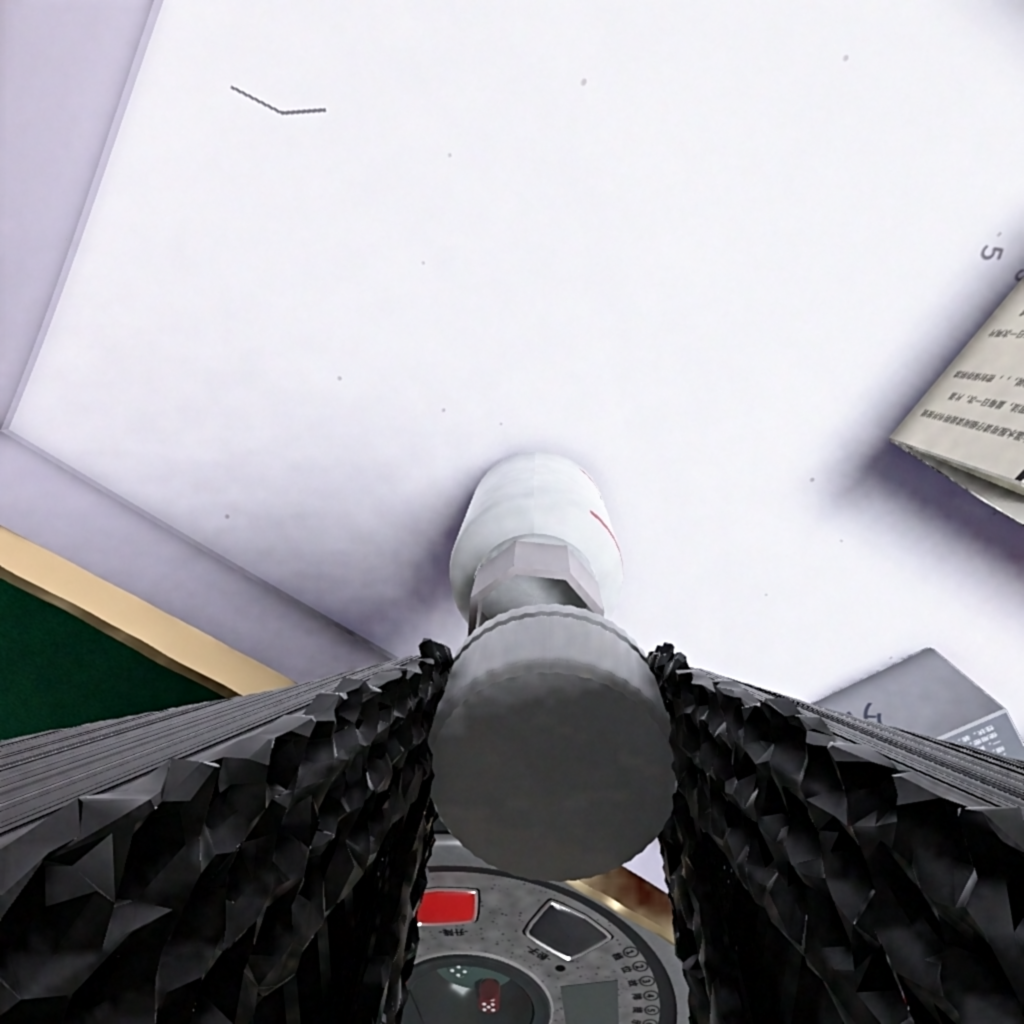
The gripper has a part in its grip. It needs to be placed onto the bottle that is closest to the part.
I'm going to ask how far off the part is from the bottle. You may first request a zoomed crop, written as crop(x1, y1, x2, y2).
crop(400, 540, 750, 890)
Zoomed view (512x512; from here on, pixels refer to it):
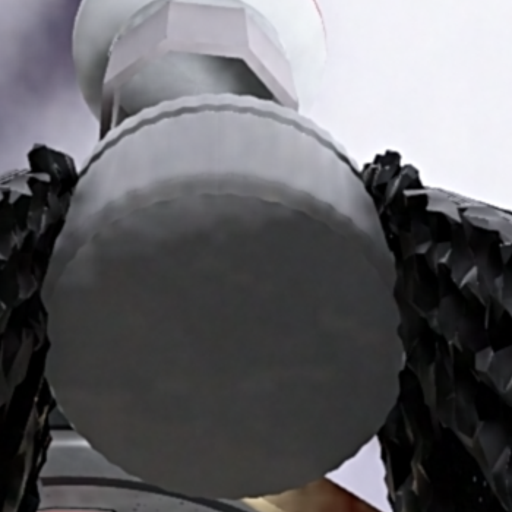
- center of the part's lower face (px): (219, 237)
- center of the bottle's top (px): (196, 130)
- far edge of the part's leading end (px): (218, 370)
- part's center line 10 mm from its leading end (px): (220, 308)
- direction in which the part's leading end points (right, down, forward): [0.07, -0.24, 0.97]
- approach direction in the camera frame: [0.05, -0.33, 0.94]
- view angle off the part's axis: 33°
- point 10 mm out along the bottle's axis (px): (195, 181)
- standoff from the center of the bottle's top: 19 mm
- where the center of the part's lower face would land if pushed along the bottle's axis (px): (217, 129)
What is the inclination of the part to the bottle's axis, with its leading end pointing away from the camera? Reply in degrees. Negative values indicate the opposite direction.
6
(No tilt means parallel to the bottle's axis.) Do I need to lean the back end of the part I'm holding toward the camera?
No.
